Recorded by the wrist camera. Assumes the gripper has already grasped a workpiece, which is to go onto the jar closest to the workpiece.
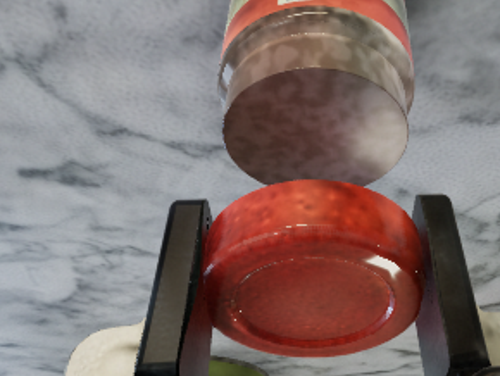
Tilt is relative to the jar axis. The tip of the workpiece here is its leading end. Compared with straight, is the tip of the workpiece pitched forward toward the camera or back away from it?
The tip is pitched back away from the camera.
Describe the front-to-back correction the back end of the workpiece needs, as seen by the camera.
Leaning away from the camera
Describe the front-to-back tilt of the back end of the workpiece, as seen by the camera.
Leaning toward the camera
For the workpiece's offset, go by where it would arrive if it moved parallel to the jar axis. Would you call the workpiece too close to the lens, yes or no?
No
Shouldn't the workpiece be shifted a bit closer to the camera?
Yes
